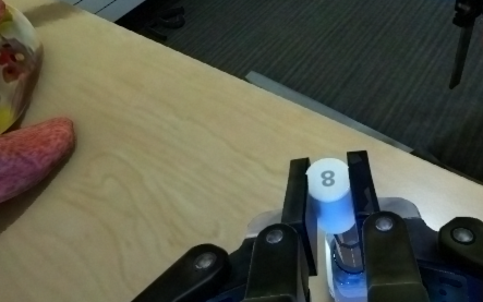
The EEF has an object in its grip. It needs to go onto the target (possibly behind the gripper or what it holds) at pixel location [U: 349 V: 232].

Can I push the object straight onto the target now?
No. Shift the object 3.8 mm right and 4.7 mm toward the camera. Then push it straight on.
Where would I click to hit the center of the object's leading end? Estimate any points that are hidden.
[335, 211]
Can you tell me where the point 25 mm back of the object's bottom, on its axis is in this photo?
[329, 181]
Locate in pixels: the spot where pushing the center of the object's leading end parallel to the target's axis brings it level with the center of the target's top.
[338, 223]
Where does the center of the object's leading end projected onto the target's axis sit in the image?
[347, 221]
